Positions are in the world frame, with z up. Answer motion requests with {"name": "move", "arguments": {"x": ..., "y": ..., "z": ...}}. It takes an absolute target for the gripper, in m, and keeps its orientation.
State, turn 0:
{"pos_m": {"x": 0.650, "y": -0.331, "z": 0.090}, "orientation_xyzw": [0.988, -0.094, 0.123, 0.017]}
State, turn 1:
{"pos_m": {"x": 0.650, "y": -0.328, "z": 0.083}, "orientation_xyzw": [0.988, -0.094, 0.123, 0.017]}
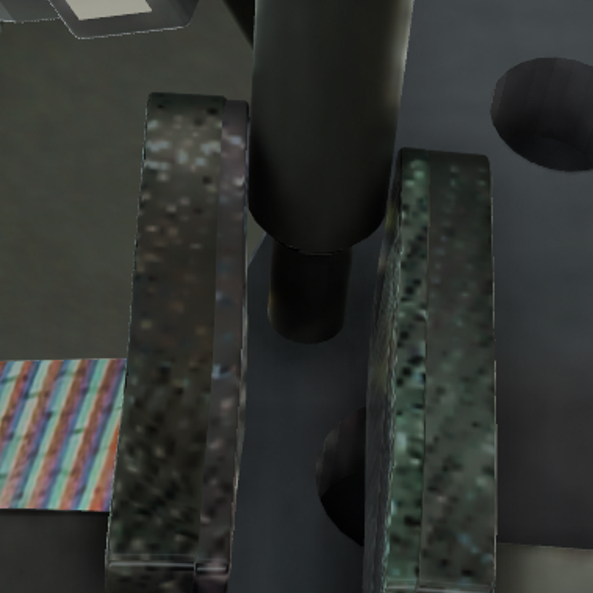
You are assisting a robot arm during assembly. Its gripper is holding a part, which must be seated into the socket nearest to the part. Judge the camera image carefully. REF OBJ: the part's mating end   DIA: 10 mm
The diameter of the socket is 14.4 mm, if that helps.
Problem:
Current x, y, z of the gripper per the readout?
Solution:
{"x": 0.650, "y": -0.328, "z": 0.083}

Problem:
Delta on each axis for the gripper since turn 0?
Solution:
{"x": 0.000, "y": 0.003, "z": -0.007}
